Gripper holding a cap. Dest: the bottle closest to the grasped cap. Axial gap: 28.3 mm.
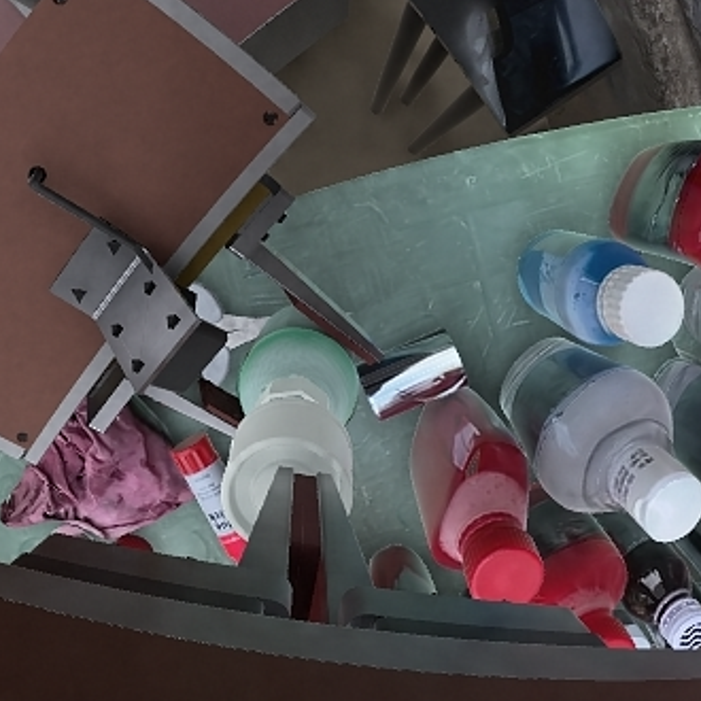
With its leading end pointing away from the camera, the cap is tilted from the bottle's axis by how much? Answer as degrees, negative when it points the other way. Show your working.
Leading end at (291, 453)
10 mm back along its center line: (289, 469)
If it were straight, that would be at (289, 468)
The difference has a component of 0.4 px away from the camera
At about 3.76 px/mm, that's 0.4 / 3.76 = 0.1 mm
Its tail end leans asin(0.1 / 10) = 1° that way, so its leading end points toward the camera
So: -1

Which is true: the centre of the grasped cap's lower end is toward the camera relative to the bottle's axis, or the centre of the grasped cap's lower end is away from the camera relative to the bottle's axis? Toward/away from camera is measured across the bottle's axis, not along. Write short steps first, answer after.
Leading end at (291, 453), bottle at (290, 429)
Gap along the axis ≈ 28.3 mm
Pushed straight on, it lands at (297, 418)
Its miss has a component of 12.7 px toward the camera
Scale that way ≈ 3.11 px/mm
Offset = 12.7 / 3.11 = 4.1 mm
So: toward

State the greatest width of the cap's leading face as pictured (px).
120 px

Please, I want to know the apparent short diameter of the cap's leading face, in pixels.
110 px

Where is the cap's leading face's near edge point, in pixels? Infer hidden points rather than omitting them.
(302, 396)

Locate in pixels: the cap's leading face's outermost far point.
(282, 505)

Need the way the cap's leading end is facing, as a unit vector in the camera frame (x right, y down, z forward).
[0.04, -0.35, 0.94]

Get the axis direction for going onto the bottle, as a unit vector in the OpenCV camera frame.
[0.05, -0.33, 0.94]

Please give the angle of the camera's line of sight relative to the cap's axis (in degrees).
23°
